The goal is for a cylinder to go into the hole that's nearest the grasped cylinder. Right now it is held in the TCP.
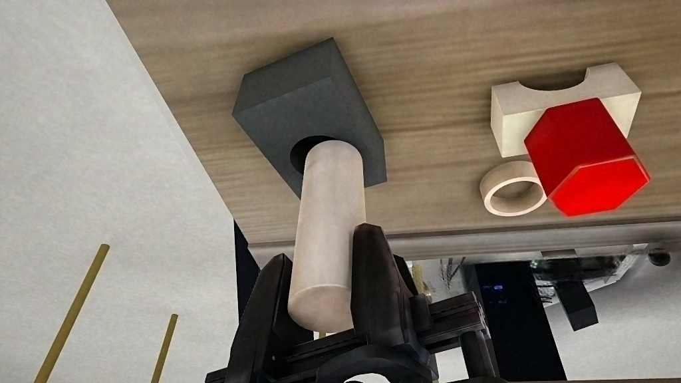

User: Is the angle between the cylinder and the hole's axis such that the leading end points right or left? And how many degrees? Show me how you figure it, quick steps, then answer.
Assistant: Leading end at (334, 163)
50 mm back along its center line: (330, 232)
If it were straight, that would be at (331, 243)
The difference has a component of 1.2 px left
At about 2.32 px/mm, that's 1.2 / 2.32 = 0.5 mm
Its tail end leans asin(0.5 / 50) = 1° that way, so its leading end points right
Answer: right, 1°
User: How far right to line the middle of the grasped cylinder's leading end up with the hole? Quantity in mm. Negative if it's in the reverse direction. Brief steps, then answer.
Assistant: Leading end at (334, 163), hole at (320, 158)
Gap along the axis ≈ 3.0 mm
Pushed straight in, it lands at (334, 159)
Its miss has a component of 13.8 px right
Scale that way ≈ 1.91 px/mm
Offset = 13.8 / 1.91 = 7.2 mm
Answer: -7.2
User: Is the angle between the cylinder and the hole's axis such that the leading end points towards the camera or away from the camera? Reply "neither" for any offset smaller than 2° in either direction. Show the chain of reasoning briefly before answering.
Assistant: If it were straight, the cylinder would be seen about 45° from end-on
It's seen about 36° from end-on
Its tail end leans 45 - 36 = 9° towards the camera, so its leading end points away from the camera
Answer: away
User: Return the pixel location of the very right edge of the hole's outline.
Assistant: (350, 160)
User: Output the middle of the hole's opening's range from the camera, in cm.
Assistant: 21.1 cm
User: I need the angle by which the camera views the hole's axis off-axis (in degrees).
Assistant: 44°
